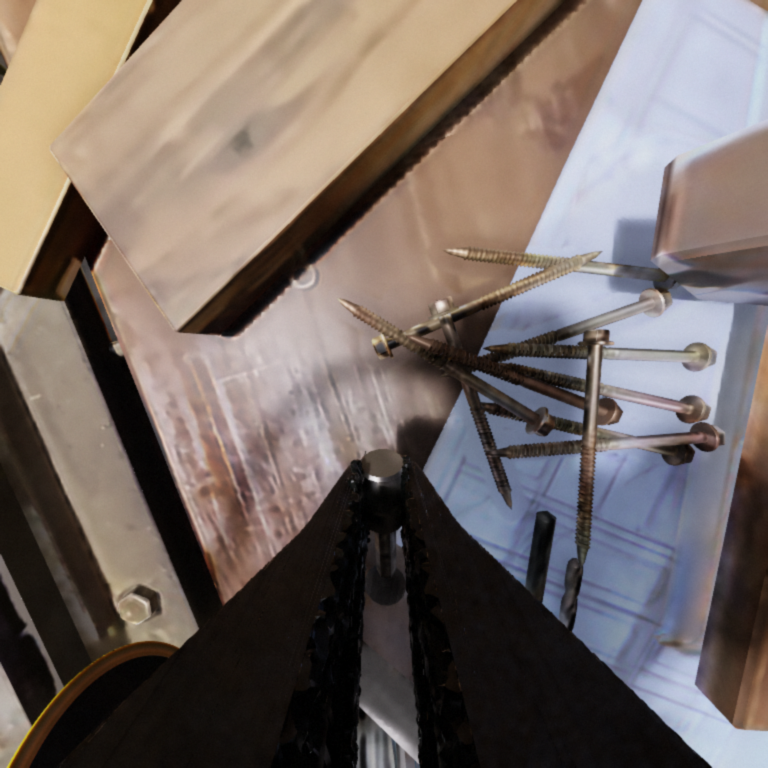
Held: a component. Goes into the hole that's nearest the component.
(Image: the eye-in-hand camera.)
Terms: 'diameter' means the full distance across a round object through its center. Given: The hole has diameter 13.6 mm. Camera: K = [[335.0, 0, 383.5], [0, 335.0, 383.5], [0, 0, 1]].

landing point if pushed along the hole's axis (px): x=386, y=573
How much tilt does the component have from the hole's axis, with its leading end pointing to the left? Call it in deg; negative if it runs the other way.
-7.3
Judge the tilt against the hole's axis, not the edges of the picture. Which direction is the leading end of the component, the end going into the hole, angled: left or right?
right
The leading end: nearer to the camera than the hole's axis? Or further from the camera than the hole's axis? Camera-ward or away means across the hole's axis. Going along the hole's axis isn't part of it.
further
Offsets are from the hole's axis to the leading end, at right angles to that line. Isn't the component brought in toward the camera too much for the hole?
No
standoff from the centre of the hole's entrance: 1.7 mm
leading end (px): x=386, y=570
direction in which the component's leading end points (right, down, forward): [0.03, 0.87, 0.48]
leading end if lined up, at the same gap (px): x=385, y=580
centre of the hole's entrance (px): x=385, y=583
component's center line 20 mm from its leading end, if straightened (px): x=393, y=531
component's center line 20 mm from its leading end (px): x=385, y=530
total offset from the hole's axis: 3.3 mm
